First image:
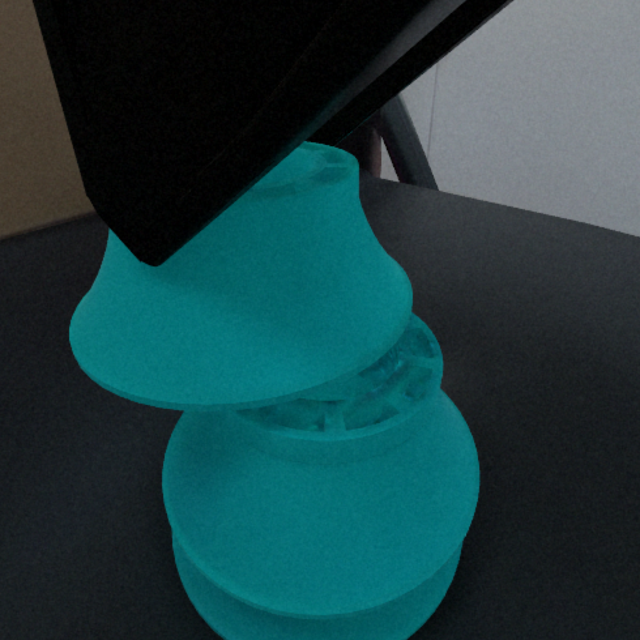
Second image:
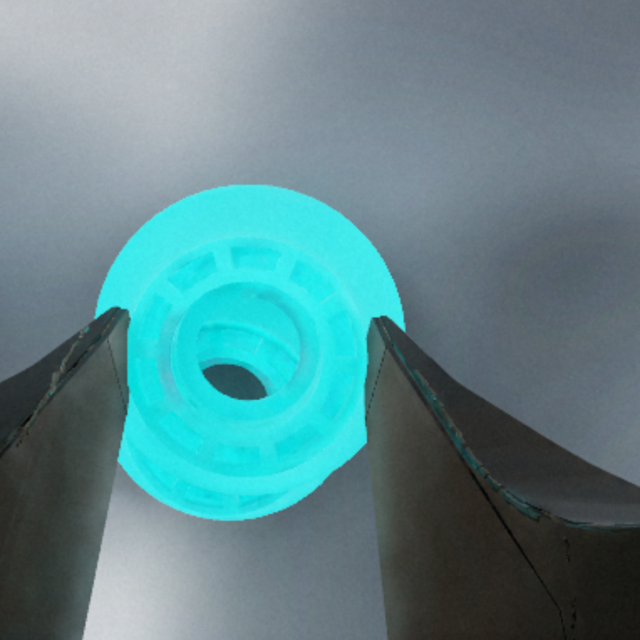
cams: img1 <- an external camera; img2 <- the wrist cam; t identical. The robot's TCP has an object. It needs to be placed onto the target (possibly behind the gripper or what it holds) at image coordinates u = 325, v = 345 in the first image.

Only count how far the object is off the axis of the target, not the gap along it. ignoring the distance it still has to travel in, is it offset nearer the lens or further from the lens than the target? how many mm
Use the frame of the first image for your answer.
further from the lens, 12.5 mm
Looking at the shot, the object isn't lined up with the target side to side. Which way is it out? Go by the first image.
Left
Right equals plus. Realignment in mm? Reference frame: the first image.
13.6 mm
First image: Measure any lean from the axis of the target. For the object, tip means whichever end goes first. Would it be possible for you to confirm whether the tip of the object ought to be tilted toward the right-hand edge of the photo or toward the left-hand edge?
It ought to be tilted toward the left-hand edge.
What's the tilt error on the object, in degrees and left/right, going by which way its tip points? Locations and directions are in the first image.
3° right
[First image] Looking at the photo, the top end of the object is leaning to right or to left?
left
